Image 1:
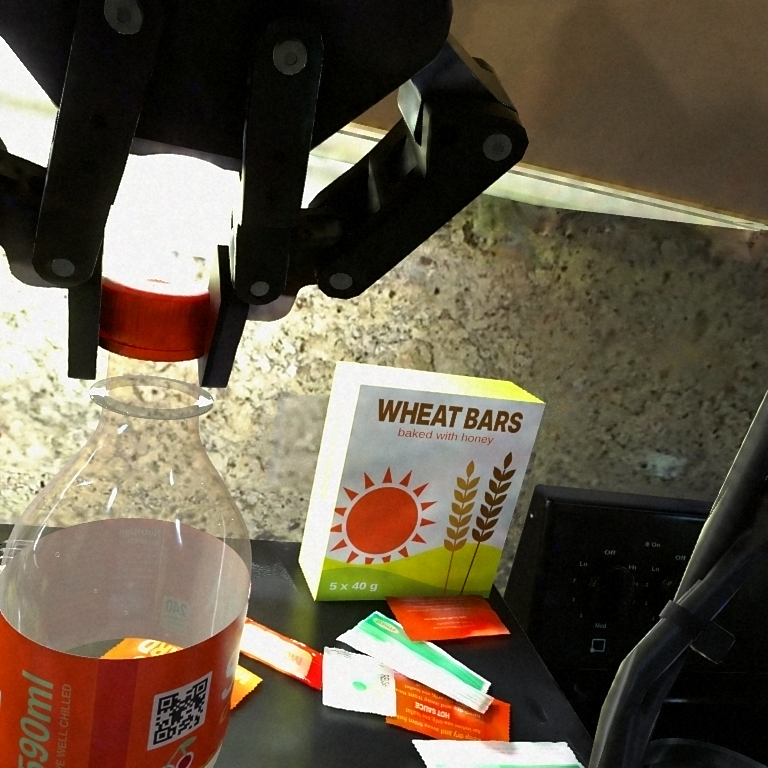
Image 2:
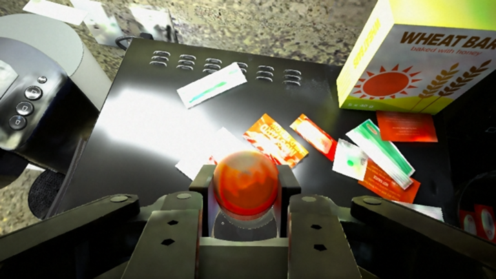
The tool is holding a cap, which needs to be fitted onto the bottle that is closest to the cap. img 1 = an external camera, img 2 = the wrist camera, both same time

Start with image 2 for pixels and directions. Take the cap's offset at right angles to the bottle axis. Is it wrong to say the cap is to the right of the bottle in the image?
Yes
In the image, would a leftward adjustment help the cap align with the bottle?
No
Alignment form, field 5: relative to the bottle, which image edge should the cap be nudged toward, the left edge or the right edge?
Right edge
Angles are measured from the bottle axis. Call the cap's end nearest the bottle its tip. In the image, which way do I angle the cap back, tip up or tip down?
Tip down
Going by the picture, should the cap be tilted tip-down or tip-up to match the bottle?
tip-down
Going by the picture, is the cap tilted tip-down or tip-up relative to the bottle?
tip-up
